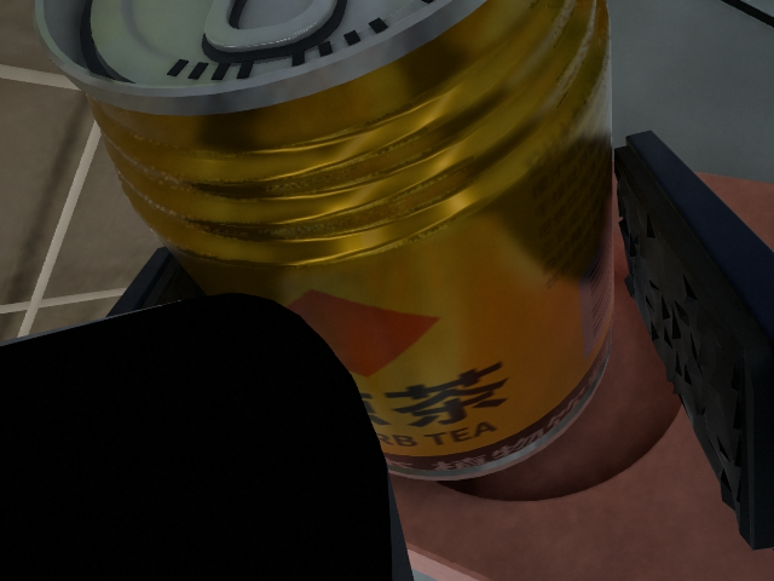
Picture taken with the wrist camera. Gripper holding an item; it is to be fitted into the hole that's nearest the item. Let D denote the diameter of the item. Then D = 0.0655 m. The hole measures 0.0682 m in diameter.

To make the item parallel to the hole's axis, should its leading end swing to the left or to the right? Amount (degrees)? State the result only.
1° left
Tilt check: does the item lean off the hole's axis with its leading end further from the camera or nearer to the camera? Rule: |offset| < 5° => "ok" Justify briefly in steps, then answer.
Leading end at (447, 326)
50 mm back along its center line: (384, 161)
If it were straight, that would be at (386, 152)
The difference has a component of 7.7 px nearer to the camera
At about 4.5 px/mm, that's 7.7 / 4.5 = 1.7 mm
Its back end leans asin(1.7 / 50) = 2° that way, so its leading end points further from the camera
Answer: ok
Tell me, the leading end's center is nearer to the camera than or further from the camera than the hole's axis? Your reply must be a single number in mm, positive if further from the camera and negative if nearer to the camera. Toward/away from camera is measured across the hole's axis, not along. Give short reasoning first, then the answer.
Leading end at (447, 326), hole at (516, 339)
Gap along the axis ≈ 6.3 mm
Pushed straight in, it lands at (453, 342)
Its miss has a component of 14.1 px further from the camera
Scale that way ≈ 4.05 px/mm
Offset = 14.1 / 4.05 = 3.5 mm
Answer: +3.5
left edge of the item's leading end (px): (300, 368)
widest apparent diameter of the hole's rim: 336 px
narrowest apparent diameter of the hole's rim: 286 px
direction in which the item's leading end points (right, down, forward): [0.26, 0.54, 0.80]
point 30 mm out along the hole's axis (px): (497, 252)
